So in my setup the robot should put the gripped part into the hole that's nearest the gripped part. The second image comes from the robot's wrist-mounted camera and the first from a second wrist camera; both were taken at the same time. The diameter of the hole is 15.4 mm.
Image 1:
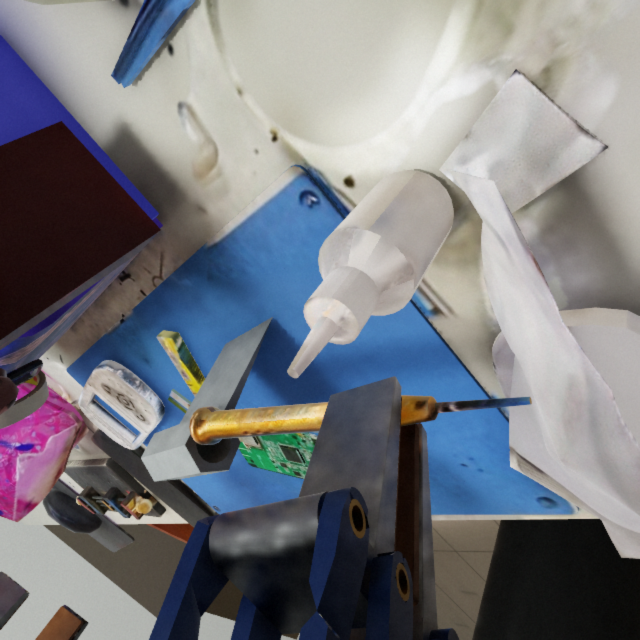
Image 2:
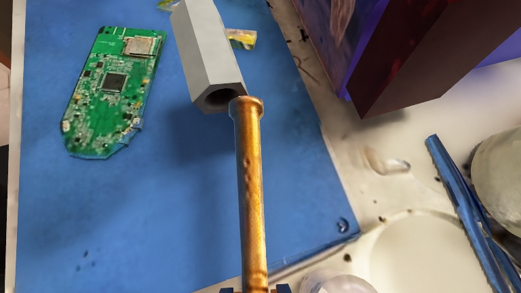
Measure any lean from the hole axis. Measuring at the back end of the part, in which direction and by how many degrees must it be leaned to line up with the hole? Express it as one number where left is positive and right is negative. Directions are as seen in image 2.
-15°
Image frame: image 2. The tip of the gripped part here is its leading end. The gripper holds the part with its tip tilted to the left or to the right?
The tip is tilted to the right.
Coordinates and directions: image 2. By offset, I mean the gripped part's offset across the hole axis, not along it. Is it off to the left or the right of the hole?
right
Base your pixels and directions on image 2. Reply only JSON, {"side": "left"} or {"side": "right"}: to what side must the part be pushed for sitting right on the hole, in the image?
{"side": "left"}
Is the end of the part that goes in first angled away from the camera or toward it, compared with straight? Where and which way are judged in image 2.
toward
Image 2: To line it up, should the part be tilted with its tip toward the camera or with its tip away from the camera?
Tilt it 5° with its tip away from the camera.
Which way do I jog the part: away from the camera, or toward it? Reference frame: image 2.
toward
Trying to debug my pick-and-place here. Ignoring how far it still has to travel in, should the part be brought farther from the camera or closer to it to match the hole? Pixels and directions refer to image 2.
Closer
